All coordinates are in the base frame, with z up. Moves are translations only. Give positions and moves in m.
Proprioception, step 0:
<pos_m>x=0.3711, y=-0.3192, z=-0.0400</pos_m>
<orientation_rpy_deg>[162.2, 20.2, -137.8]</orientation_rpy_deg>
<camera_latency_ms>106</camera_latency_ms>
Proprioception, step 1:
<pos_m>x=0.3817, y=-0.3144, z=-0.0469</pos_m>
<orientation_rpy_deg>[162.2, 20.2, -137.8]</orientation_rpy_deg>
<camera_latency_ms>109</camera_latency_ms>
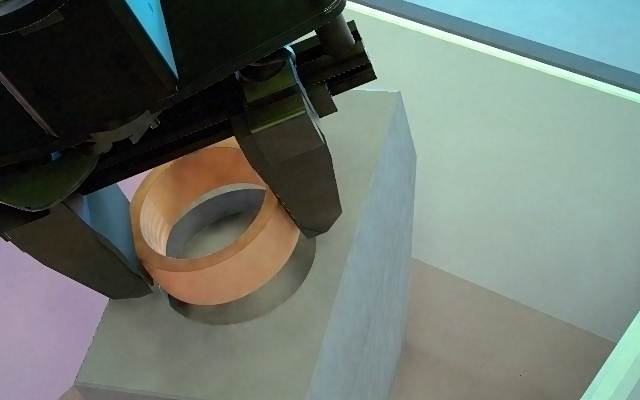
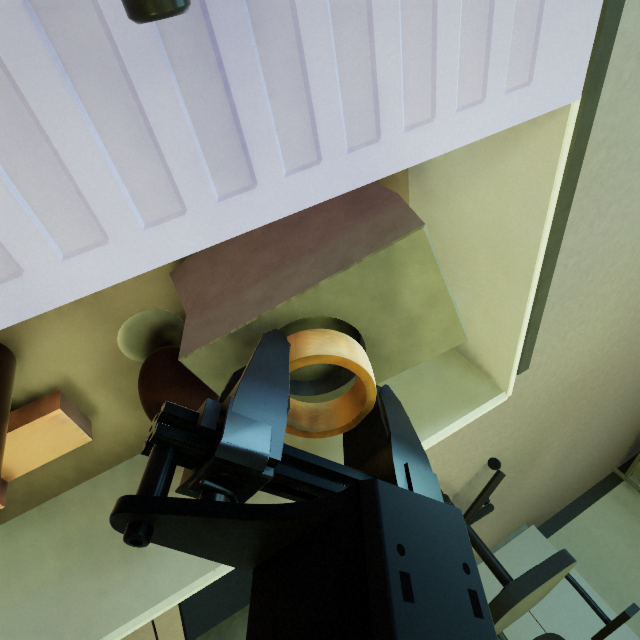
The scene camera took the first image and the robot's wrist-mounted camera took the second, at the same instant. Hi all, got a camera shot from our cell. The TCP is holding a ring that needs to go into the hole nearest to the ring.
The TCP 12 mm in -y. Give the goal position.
x=0.3817, y=-0.3264, z=-0.0469
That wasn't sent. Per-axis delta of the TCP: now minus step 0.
x=0.0106, y=0.0048, z=-0.0069
